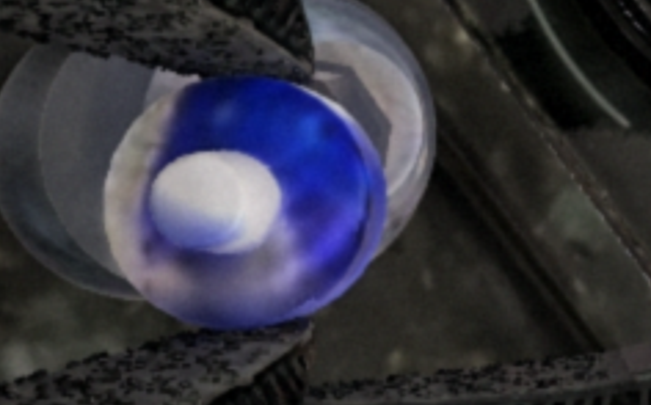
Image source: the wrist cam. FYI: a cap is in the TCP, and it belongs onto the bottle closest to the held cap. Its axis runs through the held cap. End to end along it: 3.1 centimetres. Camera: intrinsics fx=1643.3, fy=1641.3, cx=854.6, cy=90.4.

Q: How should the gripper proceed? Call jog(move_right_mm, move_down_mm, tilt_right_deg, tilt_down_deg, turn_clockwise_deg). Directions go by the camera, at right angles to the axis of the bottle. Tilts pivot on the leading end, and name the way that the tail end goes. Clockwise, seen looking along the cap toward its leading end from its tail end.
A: jog(5.9, -7.4, 25, 1, 0)
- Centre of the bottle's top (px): [299, 145]
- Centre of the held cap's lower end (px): [264, 202]
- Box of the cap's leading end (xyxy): [139, 82, 387, 322]
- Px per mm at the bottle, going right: 7.9
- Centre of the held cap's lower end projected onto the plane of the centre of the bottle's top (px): [251, 201]
